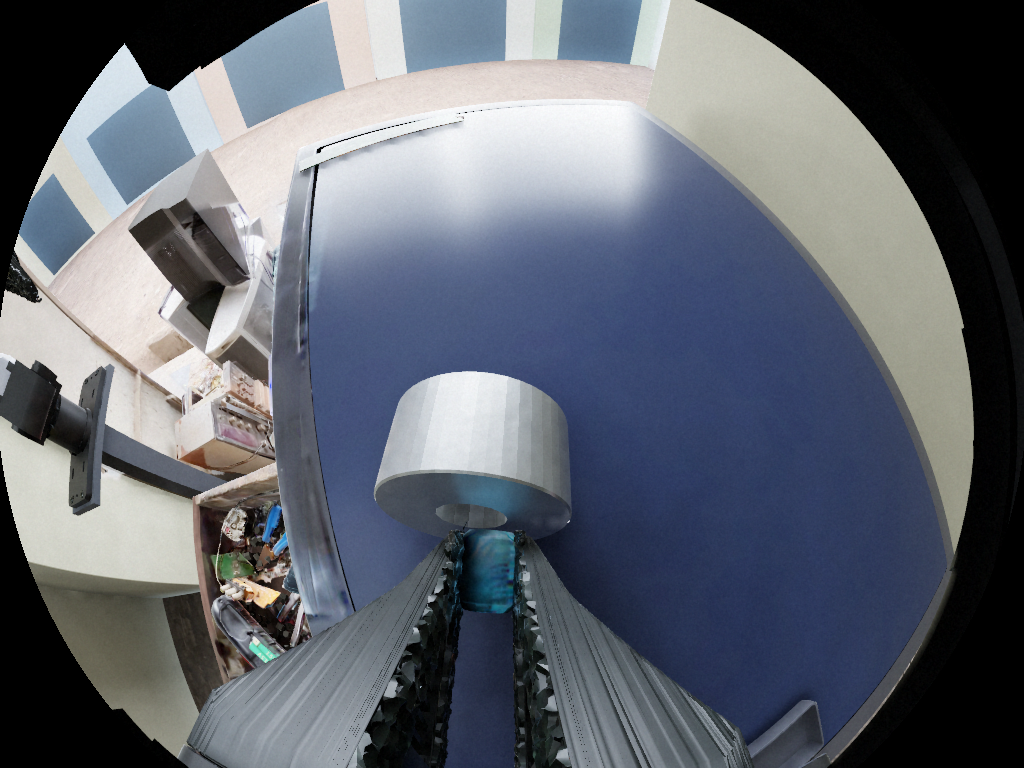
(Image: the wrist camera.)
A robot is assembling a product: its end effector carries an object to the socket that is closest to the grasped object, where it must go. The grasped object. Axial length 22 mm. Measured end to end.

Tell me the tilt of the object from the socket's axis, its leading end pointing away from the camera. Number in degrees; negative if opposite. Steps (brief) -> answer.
If it were straight, the object would be seen about 73° from end-on
It's seen about 84° from end-on
Its tail end leans 84 - 73 = 11° farther from the camera, so its leading end points closer to the camera
Answer: -11
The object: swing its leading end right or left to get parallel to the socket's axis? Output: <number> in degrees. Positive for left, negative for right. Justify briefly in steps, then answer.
Leading end at (491, 532)
20 mm back along its center line: (486, 603)
If it were straight, that would be at (486, 603)
The difference has a component of 0.8 px right
At about 3.87 px/mm, that's 0.8 / 3.87 = 0.2 mm
Its tail end leans asin(0.2 / 20) = 1° that way, so its leading end points left
Answer: -1
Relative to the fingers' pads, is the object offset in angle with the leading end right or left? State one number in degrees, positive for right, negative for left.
1
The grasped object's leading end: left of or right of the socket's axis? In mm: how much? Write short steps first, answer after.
Leading end at (491, 532), socket at (471, 517)
Gap along the axis ≈ 5.2 mm
Pushed straight in, it lands at (492, 514)
Its miss has a component of 21.1 px right
Scale that way ≈ 3.52 px/mm
Offset = 21.1 / 3.52 = 6.0 mm
Answer: 6.0 mm right
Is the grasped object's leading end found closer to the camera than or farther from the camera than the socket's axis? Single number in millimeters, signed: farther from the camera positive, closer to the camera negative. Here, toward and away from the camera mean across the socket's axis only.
-3.6
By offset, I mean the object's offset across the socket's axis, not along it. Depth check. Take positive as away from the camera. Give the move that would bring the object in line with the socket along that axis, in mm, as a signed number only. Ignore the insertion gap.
+3.6
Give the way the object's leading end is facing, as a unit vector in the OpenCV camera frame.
[0.06, -0.87, 0.50]
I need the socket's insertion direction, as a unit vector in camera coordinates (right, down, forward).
[0.05, -0.75, 0.66]
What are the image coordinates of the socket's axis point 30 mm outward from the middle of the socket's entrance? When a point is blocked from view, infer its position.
(461, 619)
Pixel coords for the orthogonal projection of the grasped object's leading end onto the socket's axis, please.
(469, 533)
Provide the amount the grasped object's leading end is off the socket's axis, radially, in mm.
7.0
